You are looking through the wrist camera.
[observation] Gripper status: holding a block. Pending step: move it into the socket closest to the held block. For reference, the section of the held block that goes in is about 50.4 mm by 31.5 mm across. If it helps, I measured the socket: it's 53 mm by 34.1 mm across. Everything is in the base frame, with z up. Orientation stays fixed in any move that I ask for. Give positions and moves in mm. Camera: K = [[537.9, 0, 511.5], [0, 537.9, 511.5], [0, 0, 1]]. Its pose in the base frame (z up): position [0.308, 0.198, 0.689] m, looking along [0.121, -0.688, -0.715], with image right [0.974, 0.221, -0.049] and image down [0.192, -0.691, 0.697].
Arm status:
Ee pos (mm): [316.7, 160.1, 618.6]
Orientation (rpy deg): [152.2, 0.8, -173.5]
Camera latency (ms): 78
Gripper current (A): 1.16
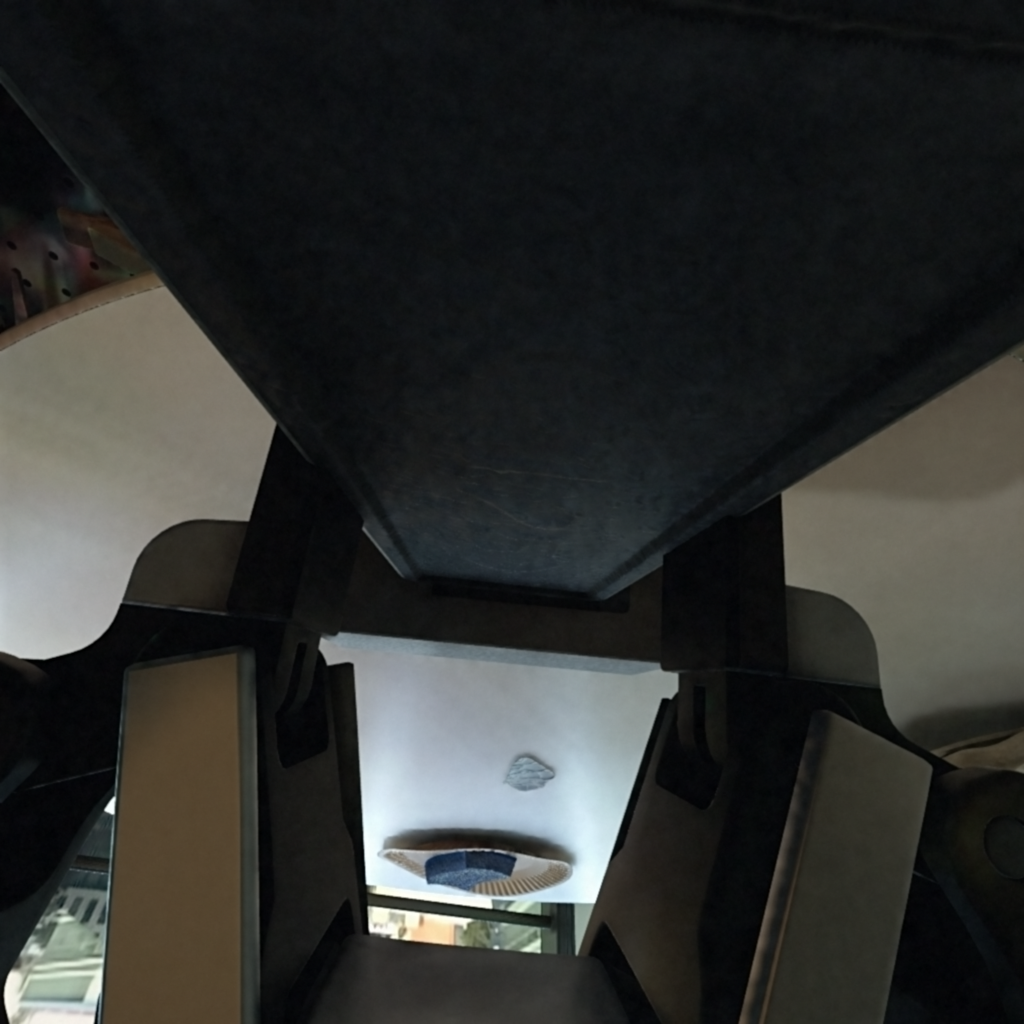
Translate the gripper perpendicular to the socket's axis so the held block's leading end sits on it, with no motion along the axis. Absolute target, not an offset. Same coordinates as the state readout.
[322.1, 160.5, 619.2]
